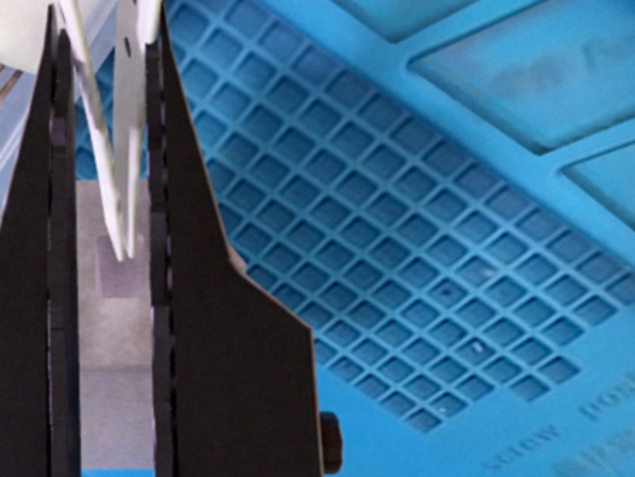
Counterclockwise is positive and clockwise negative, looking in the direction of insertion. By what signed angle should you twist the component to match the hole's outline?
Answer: -16°
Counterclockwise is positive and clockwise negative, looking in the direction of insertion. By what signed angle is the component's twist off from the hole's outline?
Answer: +16°
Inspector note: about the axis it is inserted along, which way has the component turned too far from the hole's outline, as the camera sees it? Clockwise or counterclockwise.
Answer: counterclockwise
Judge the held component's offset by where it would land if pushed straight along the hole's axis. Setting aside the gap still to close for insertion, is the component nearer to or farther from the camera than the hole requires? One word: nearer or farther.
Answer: farther
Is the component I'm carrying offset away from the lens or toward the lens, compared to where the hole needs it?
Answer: It's offset away from the lens.
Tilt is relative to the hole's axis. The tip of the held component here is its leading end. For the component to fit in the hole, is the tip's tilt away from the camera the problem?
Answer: Yes
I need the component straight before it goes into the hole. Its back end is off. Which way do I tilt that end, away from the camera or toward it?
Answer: Away from the camera.
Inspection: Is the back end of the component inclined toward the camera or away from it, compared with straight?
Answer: The back end is inclined 4° toward the camera.
